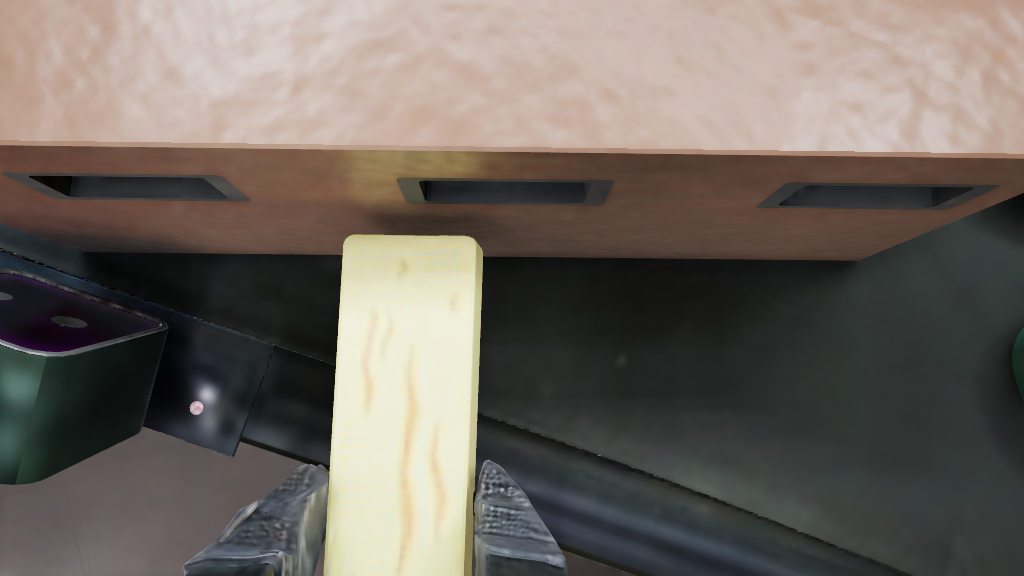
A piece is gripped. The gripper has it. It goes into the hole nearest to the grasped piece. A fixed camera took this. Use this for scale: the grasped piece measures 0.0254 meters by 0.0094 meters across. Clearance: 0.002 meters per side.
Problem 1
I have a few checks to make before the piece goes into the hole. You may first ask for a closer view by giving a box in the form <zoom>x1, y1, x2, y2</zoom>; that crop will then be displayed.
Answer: <zoom>180, 46, 710, 576</zoom>
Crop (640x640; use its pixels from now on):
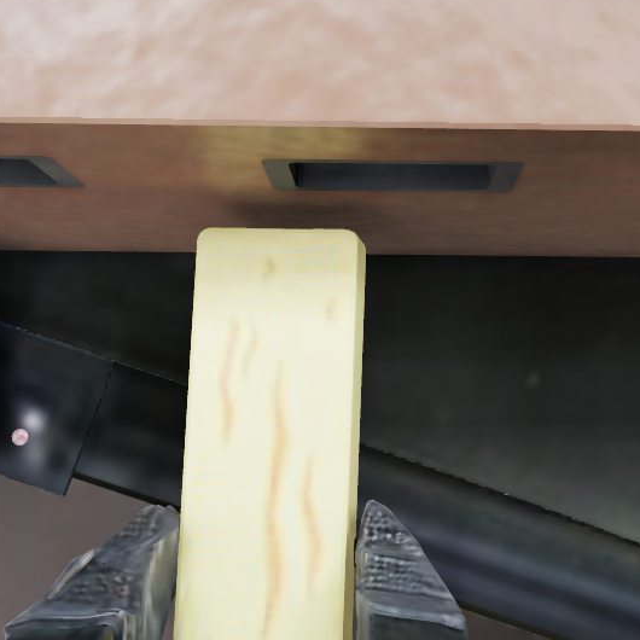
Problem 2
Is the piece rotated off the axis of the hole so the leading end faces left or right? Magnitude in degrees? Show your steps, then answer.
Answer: Leading end at (283, 233)
50 mm back along its center line: (268, 558)
If it were straight, that would be at (274, 560)
The difference has a component of 7.0 px left
At about 6.7 px/mm, that's 7.0 / 6.7 = 1.0 mm
Its back end leans asin(1.0 / 50) = 1° that way, so its leading end points right
Final answer: Right, 1 deg
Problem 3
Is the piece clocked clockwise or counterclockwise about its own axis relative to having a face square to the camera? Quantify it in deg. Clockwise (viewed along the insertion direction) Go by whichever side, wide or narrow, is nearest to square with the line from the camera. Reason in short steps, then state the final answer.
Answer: Across its leading end, its midline runs from (206, 232) to (362, 234)
Square to the camera, that would run from (202, 228) to (363, 237)
So it's rolled about 13° counterclockwise
Final answer: Counterclockwise, 13 deg
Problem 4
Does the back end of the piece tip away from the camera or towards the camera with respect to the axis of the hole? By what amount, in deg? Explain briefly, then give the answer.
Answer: If it were straight, the piece would be seen about 78° from end-on
It's seen about 79° from end-on
Its back end leans 79 - 78 = 1° away from the camera, so its leading end points towards the camera
Final answer: Away, 1 deg
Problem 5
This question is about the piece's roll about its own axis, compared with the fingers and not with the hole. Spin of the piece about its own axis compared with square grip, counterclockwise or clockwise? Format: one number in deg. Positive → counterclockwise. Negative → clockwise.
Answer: 8
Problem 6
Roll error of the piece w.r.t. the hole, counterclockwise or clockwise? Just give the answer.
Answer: Counterclockwise
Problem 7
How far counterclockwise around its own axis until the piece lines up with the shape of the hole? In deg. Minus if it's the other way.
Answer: -6
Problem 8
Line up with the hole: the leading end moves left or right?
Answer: Right
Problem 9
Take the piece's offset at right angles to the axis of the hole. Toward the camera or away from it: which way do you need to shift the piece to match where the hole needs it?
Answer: Toward
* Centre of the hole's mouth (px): (392, 176)
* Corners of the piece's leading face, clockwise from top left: (197, 226), (358, 228), (366, 240), (214, 238)
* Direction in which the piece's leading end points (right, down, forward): [0.03, -0.99, 0.13]
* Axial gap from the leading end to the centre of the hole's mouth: 5.8 mm
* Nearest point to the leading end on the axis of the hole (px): (392, 215)
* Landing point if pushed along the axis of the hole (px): (284, 197)
